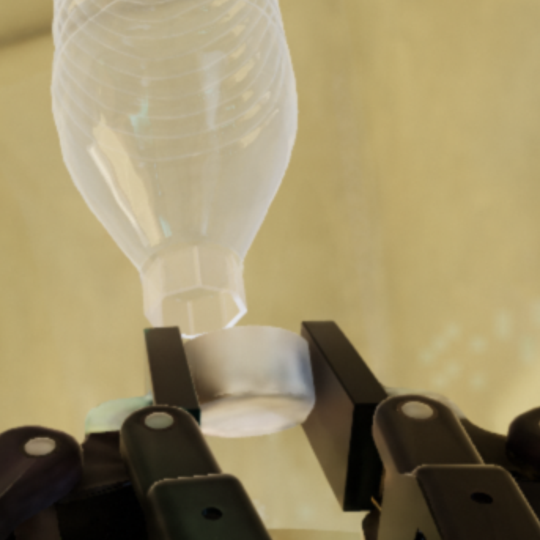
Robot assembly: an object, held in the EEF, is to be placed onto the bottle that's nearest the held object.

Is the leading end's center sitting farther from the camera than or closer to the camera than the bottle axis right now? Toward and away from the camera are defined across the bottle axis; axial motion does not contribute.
Closer
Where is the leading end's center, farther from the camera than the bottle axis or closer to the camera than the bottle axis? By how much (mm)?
Closer, 9.4 mm
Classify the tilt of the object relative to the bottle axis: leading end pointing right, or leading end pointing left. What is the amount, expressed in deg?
Right, 1°
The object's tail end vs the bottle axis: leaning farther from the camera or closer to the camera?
Farther
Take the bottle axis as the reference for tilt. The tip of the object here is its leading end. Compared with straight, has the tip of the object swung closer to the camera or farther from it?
closer
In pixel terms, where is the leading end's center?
(239, 352)
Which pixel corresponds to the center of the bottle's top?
(195, 312)
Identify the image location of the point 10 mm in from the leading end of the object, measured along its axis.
(244, 398)
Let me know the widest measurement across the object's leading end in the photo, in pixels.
139 px
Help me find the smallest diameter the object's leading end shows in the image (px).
54 px
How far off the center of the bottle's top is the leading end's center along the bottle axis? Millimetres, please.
16.6 mm
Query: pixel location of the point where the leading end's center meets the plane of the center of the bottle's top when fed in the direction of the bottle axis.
(231, 285)
